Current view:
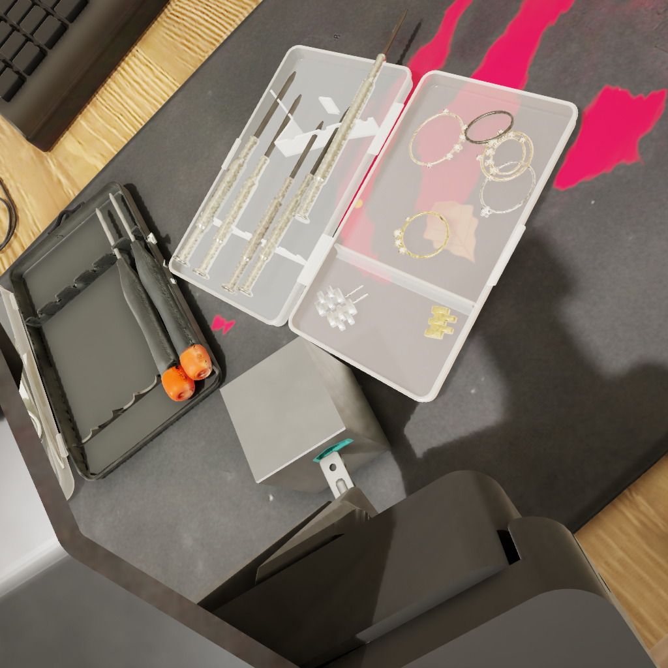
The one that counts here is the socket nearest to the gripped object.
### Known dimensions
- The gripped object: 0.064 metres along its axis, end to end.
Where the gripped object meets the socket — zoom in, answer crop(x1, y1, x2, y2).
crop(260, 420, 360, 520)
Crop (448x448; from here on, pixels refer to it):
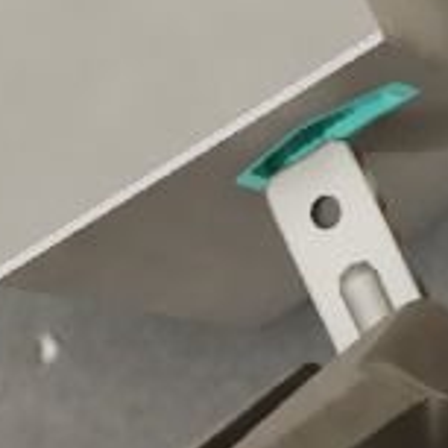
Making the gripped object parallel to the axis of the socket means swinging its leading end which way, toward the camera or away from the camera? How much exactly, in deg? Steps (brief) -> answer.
Leading end at (303,156)
10 mm back along its center line: (367,293)
If it were straight, that would be at (366,293)
The difference has a component of 0.0 px toward the camera
At about 4.08 px/mm, that's 0.0 / 4.08 = 0.0 mm
Its tail end leans asin(0.0 / 10) = 0° that way
So: 0°
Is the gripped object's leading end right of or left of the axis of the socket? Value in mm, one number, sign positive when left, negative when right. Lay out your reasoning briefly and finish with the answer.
Leading end at (303,156), socket at (320,134)
Gap along the axis ≈ 1.4 mm
Pushed straight in, it lands at (294,138)
Its miss has a component of 24.9 px left
Scale that way ≈ 15.18 px/mm
Offset = 24.9 / 15.18 = 1.6 mm
So: 1.6
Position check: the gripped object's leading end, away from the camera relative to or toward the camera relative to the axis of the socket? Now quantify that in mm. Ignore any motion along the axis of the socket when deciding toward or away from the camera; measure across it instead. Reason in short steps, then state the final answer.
Leading end at (303,156), socket at (320,134)
Gap along the axis ≈ 1.4 mm
Pushed straight in, it lands at (294,138)
Its miss has a component of 8.0 px toward the camera
Scale that way ≈ 4.76 px/mm
Offset = 8.0 / 4.76 = 1.7 mm
So: toward, 1.7 mm
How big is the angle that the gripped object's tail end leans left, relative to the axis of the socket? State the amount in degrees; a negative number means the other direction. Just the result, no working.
0
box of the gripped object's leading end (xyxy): [257, 128, 349, 184]
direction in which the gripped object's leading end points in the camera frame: [-0.42, -0.78, 0.46]
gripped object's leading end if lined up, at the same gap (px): (329,152)
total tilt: 0°
